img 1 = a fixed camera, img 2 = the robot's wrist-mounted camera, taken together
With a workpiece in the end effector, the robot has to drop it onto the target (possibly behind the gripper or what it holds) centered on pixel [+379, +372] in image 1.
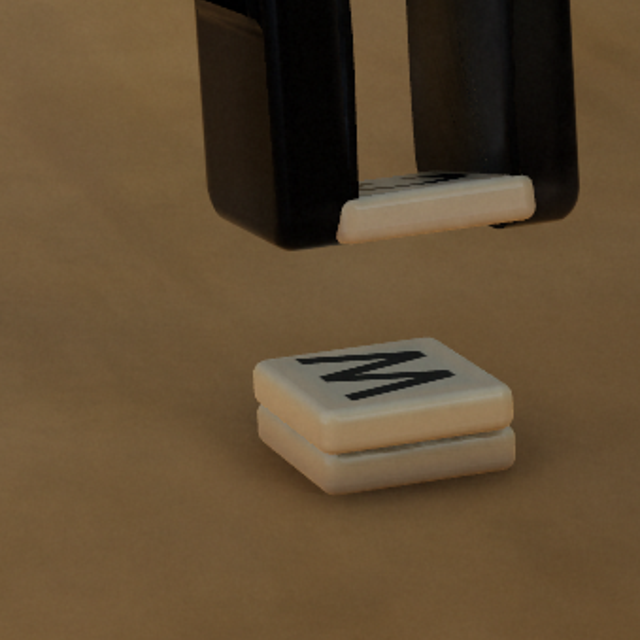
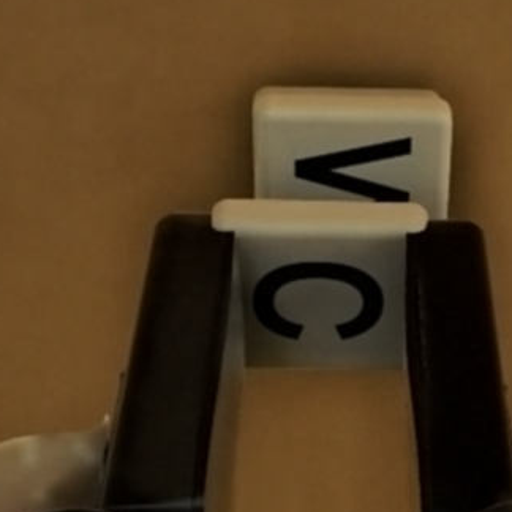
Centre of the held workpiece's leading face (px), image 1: (405, 227)
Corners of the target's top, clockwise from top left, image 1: (247, 359), (434, 332), (517, 386), (320, 415)
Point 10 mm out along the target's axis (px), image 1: (375, 267)
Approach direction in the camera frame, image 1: [0.07, 0.98, 0.19]
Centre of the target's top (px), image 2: (354, 196)
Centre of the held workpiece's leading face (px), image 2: (319, 271)
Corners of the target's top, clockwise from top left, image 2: (255, 110), (454, 114), (444, 276), (259, 274)
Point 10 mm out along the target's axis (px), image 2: (353, 252)
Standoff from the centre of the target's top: 13 mm
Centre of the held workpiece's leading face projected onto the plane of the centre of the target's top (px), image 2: (322, 194)
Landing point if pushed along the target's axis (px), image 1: (411, 368)
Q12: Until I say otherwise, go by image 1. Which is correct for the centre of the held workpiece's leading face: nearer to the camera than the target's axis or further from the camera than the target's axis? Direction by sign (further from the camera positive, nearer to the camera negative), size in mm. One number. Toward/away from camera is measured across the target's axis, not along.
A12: 1
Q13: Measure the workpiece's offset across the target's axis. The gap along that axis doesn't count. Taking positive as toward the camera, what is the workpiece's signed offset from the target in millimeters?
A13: -1 mm
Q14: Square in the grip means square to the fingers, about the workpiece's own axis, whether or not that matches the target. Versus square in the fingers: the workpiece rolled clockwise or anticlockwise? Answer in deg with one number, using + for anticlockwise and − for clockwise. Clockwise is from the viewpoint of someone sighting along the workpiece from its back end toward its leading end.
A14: -1
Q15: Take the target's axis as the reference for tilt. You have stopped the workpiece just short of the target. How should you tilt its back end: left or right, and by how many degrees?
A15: Right, 4°
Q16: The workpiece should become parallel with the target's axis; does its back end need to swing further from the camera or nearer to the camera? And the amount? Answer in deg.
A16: 10° nearer
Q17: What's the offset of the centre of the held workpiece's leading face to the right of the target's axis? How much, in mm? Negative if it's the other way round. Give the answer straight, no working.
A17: 3
